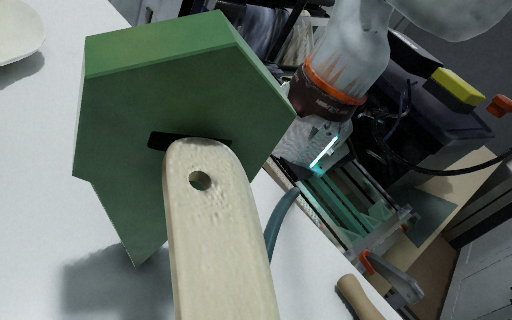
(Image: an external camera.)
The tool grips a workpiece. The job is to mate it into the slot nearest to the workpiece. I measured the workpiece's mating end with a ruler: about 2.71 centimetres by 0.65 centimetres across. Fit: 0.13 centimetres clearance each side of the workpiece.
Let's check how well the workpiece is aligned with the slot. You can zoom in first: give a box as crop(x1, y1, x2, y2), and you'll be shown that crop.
crop(80, 60, 340, 320)
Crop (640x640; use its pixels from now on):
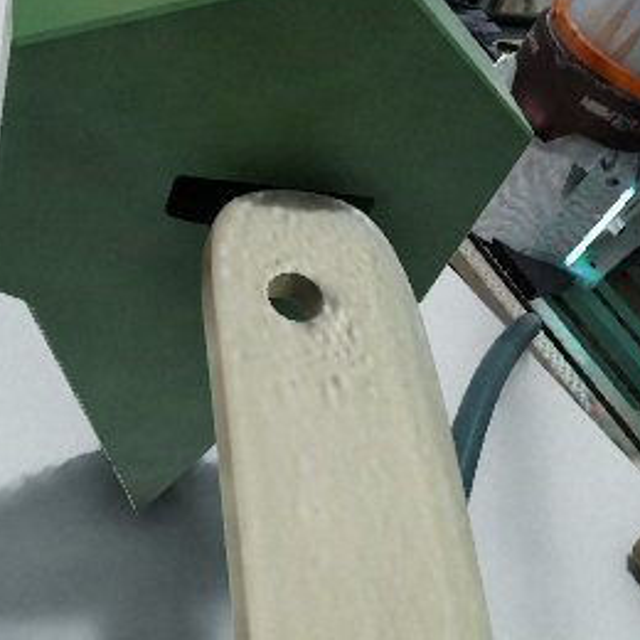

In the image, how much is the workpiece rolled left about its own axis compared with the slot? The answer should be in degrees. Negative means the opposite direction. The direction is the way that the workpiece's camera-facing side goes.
1

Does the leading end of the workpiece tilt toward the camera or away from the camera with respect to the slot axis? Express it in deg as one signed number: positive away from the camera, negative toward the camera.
-4

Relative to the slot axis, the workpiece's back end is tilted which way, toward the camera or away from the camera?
Away

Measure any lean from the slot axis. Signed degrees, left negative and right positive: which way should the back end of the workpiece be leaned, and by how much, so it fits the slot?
+5°

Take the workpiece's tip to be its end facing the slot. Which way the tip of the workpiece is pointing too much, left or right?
It points too much to the right.

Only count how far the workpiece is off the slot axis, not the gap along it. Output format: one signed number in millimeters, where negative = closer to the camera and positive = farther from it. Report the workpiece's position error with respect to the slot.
-3

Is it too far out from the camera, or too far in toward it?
Too far in toward the camera, 3 mm.
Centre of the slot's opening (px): (273, 209)
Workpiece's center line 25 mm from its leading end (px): (322, 359)
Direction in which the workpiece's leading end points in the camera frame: [-0.23, -0.81, 0.55]
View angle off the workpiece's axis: 52°
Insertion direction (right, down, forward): [-0.31, -0.74, 0.59]
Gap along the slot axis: 2 mm
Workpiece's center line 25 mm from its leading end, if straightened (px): (336, 347)
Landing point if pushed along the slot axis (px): (292, 191)
